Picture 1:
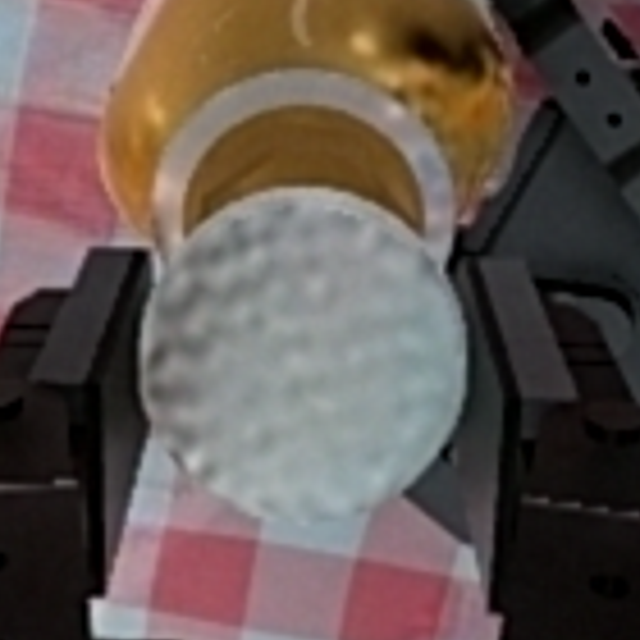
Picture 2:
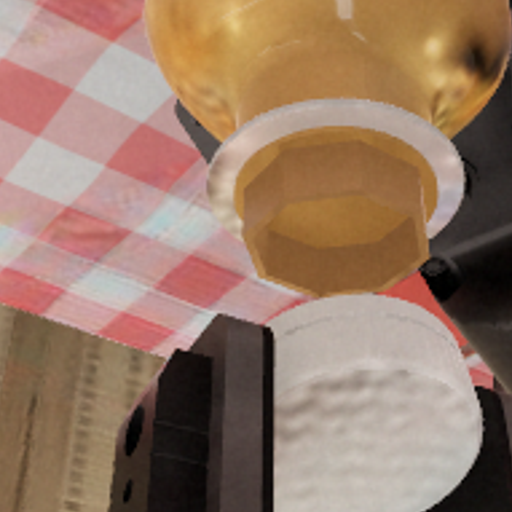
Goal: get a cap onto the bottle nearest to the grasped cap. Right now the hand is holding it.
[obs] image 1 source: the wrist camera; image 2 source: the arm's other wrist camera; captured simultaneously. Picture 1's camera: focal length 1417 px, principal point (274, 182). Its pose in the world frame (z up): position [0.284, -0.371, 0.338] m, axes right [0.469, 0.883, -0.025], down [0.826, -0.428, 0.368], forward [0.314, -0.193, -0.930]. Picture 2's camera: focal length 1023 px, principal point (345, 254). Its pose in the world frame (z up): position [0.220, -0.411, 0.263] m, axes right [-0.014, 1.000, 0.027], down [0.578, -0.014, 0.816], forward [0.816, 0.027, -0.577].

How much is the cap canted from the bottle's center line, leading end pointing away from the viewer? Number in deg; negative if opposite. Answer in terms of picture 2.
+16
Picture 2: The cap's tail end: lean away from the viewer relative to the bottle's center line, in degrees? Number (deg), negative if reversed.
-16
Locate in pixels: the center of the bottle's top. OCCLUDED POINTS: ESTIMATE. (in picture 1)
(302, 251)
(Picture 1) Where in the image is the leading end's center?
(303, 341)
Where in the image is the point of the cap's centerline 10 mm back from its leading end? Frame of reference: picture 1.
(302, 357)
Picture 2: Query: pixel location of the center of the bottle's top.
(337, 248)
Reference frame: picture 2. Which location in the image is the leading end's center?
(341, 387)
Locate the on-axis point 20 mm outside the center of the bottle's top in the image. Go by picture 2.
(340, 359)
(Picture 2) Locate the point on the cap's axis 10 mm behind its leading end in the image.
(354, 439)
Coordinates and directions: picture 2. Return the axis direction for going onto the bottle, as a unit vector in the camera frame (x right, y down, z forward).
[-0.03, -0.82, 0.58]
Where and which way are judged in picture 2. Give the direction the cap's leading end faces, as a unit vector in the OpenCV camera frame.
[-0.17, -0.61, 0.77]
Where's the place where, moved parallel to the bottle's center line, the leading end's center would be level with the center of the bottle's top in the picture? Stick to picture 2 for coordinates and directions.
(338, 249)
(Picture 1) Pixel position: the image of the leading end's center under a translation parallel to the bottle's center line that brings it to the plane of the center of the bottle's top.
(304, 253)
